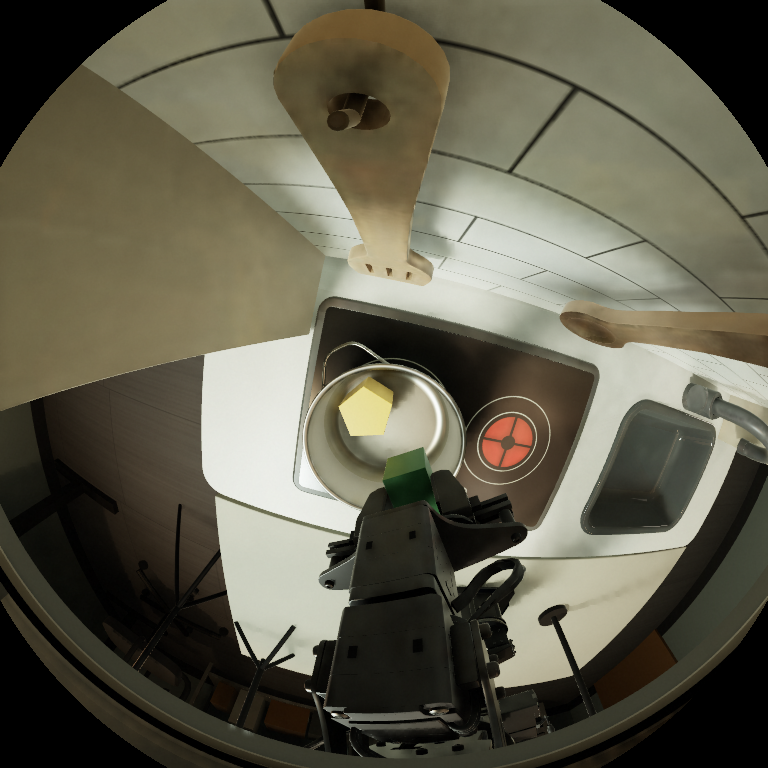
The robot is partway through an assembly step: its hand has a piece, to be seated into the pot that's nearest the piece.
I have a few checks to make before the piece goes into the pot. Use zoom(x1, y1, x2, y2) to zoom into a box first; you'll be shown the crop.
zoom(270, 220, 600, 550)
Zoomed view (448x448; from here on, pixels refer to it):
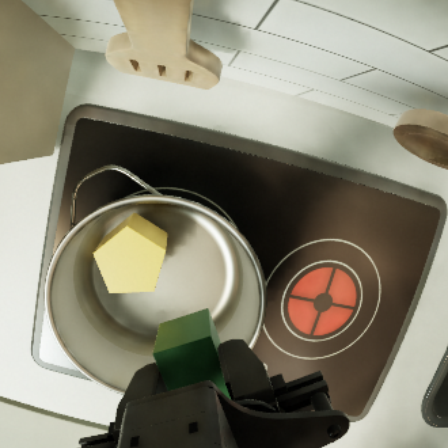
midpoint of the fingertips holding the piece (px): (196, 369)
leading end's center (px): (196, 348)
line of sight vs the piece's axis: 25°
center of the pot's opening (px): (154, 308)
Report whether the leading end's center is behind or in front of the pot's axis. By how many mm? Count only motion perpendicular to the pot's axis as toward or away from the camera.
16.8 mm behind
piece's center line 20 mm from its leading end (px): (196, 366)
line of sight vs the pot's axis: 24°
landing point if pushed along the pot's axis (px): (195, 336)
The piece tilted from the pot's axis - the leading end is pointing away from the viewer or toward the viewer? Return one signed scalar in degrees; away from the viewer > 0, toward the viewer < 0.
5
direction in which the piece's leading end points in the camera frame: [0.09, -0.13, 0.99]
